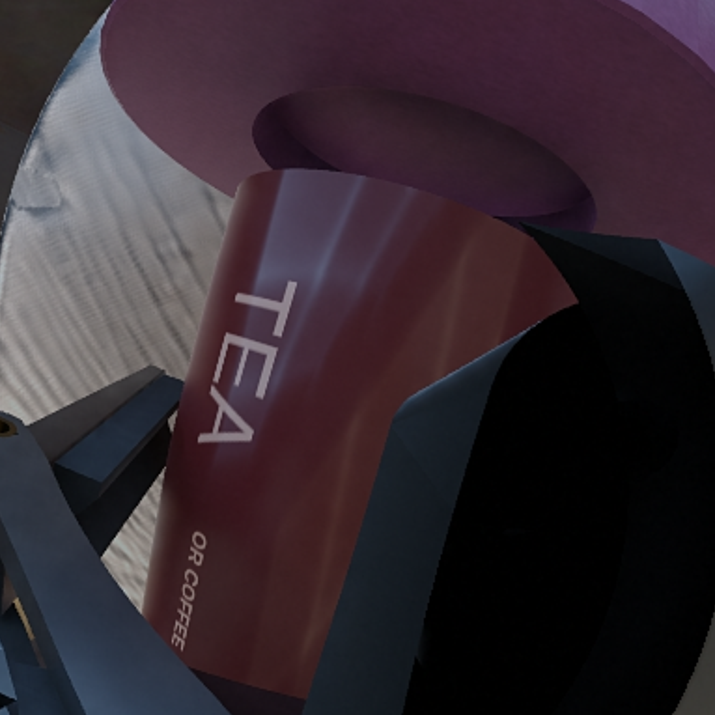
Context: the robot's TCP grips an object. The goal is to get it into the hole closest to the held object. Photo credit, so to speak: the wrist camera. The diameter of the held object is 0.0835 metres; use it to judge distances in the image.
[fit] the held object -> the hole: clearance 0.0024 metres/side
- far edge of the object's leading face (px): x=396, y=291

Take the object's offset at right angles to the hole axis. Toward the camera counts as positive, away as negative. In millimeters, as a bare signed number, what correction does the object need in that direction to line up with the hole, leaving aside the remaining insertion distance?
-5.7

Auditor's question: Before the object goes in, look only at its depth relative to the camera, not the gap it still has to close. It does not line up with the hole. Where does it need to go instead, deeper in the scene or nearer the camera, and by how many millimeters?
Deeper in the scene, 5.7 mm
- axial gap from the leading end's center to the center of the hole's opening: 19.3 mm

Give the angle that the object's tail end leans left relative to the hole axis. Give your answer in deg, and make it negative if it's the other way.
1
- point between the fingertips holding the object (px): x=330, y=452
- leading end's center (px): x=407, y=255
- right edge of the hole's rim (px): x=584, y=239
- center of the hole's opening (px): x=420, y=188

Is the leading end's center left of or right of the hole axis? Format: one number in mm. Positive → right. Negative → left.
1.6

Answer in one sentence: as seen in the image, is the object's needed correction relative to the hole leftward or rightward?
Its needed correction is leftward.
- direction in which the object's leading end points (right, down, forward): [0.31, -0.93, 0.18]
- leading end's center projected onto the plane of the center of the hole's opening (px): x=428, y=181
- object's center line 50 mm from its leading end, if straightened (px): x=344, y=465
